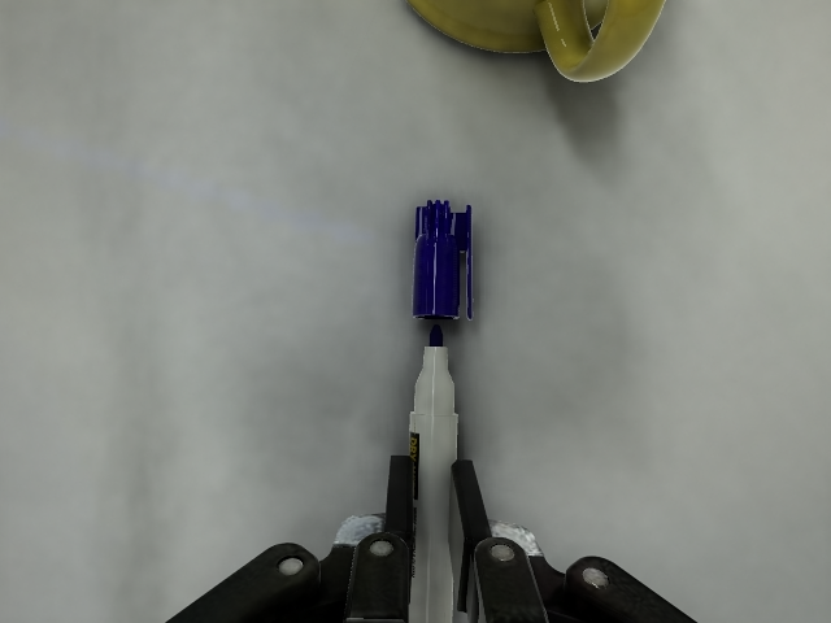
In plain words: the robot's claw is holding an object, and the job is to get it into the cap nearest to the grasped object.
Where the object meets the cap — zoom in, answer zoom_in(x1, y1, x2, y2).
zoom_in(380, 280, 510, 410)
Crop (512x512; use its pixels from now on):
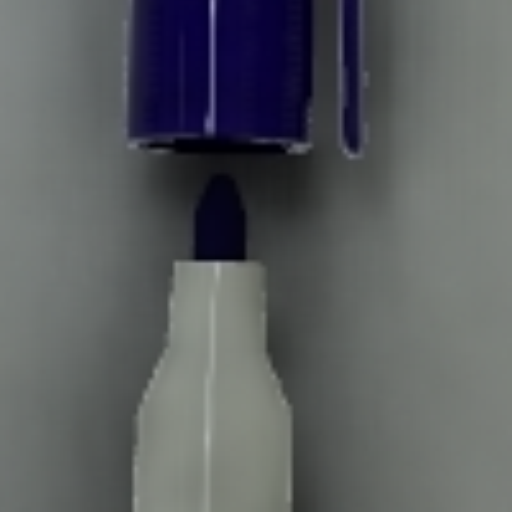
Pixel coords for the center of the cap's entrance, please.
(216, 146)
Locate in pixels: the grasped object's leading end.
(221, 171)
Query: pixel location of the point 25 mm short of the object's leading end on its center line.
(212, 480)
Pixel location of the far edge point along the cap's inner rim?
(216, 153)
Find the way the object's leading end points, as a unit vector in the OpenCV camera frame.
[0.04, -0.99, 0.12]
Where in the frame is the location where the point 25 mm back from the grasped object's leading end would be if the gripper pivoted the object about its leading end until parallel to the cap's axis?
(213, 480)
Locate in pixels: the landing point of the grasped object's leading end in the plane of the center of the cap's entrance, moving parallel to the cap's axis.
(222, 144)
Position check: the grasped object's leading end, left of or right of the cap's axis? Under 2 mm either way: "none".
none
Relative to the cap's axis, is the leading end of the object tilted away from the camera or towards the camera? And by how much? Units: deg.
Away, 1 deg
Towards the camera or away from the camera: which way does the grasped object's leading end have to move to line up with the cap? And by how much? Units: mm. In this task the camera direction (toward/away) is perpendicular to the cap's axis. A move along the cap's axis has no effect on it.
Can't tell exactly from this view: probably between 7.0 mm towards and 11.0 mm away. A closer look or another angle would help.
